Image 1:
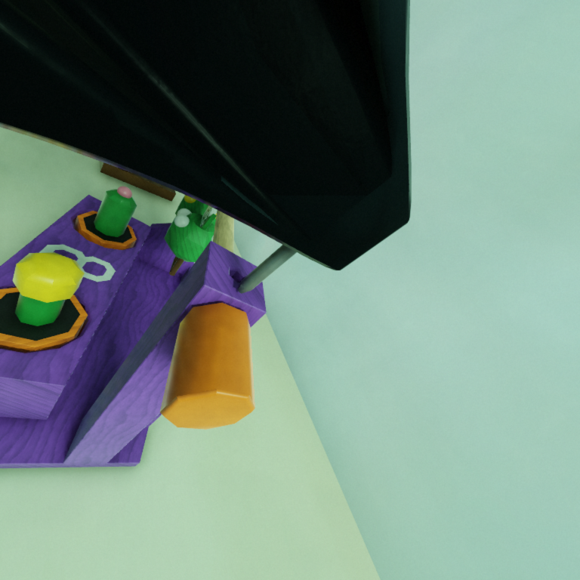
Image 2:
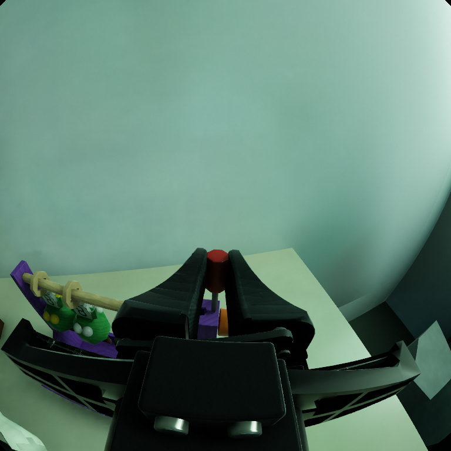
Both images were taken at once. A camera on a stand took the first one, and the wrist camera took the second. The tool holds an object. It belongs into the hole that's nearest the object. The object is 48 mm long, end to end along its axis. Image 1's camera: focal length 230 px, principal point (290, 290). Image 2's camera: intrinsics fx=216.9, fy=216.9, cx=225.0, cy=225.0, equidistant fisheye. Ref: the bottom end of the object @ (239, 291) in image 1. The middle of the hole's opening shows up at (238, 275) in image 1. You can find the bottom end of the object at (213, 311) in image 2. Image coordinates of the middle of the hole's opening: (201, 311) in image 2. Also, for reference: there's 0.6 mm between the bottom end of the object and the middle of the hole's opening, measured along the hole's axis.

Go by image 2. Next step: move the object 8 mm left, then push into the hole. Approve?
No. Tilt the object's back end 8° to the near side, pivoting on its lower end. Then make that move, and guide it straight in.
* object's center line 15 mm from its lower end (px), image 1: (274, 261)
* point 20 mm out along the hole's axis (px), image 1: (275, 232)
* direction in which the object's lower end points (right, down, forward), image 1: [-0.75, 0.57, 0.34]
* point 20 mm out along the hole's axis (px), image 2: (201, 293)
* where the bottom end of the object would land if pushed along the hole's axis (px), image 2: (213, 312)
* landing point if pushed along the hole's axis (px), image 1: (238, 292)
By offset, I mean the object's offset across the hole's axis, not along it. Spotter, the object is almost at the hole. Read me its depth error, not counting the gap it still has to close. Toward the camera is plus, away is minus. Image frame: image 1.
+8 mm
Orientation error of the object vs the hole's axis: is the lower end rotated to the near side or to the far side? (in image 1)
near side
